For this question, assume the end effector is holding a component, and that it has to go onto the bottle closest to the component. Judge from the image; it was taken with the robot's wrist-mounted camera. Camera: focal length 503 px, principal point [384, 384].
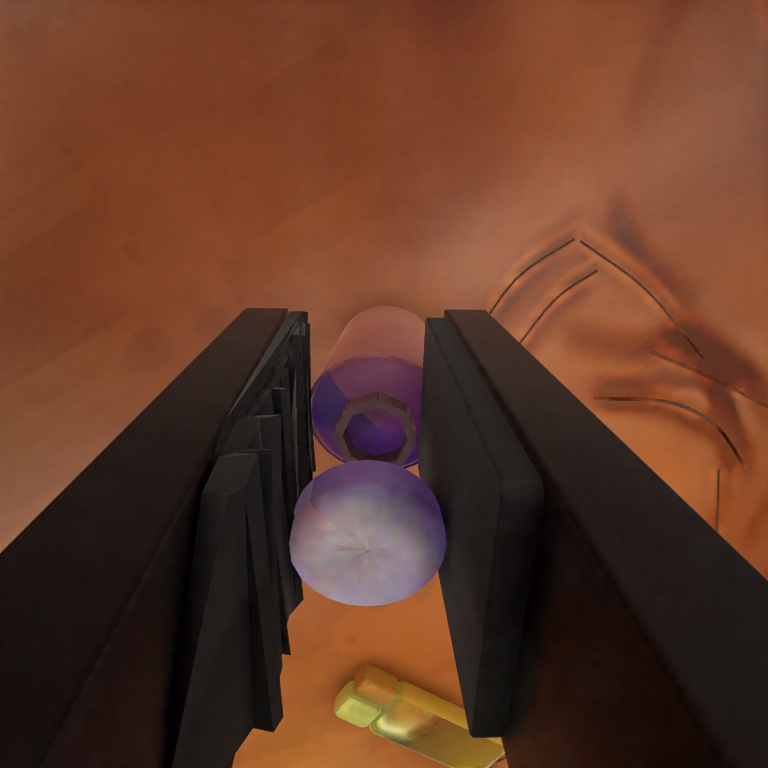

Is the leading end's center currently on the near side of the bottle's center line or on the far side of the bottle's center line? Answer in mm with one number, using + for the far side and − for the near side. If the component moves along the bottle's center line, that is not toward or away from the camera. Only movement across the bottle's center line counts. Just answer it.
0.1
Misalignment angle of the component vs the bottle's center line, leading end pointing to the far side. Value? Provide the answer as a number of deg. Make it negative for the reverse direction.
4.4
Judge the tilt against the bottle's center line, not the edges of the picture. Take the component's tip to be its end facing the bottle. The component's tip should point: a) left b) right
b
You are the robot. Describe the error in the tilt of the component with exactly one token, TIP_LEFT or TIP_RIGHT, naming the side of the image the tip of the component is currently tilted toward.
TIP_LEFT
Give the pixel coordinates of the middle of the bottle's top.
[375, 438]
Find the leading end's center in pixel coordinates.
[367, 515]
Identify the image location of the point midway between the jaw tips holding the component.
[366, 397]
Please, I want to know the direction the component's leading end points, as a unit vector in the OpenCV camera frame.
[-0.04, -0.28, 0.96]
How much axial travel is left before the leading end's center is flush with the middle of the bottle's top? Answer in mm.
21.0 mm
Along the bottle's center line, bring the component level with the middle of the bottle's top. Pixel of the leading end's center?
[377, 439]
